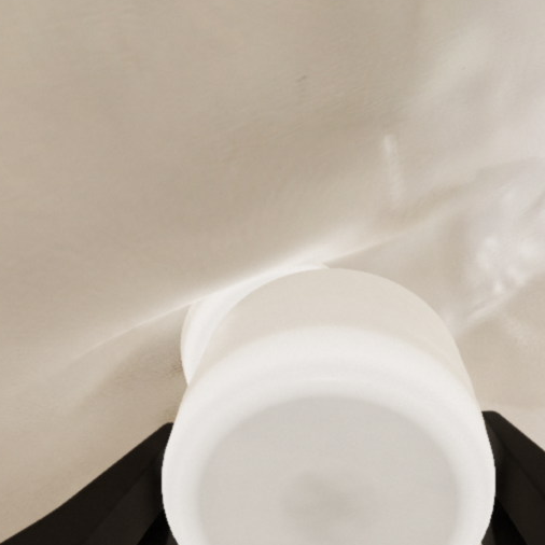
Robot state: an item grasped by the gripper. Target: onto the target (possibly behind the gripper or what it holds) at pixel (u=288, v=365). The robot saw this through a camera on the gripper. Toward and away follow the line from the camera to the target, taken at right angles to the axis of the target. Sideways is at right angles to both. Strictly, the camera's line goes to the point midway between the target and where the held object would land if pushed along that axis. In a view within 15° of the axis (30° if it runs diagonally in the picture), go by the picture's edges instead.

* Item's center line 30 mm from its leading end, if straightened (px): (383, 473)
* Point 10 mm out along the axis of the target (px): (296, 381)
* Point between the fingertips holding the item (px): (330, 443)
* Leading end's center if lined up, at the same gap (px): (327, 439)
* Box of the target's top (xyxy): [192, 275, 376, 450]
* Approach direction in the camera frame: [-0.29, -0.28, 0.91]
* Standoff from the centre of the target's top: 39.7 mm
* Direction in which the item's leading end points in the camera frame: [0.00, -0.37, 0.93]

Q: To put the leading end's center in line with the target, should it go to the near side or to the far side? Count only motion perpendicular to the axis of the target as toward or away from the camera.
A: Far side

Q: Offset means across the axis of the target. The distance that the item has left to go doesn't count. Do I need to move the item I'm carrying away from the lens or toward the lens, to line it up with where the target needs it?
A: I need to move it away from the lens.
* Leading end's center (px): (332, 392)
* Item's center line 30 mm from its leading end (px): (329, 489)
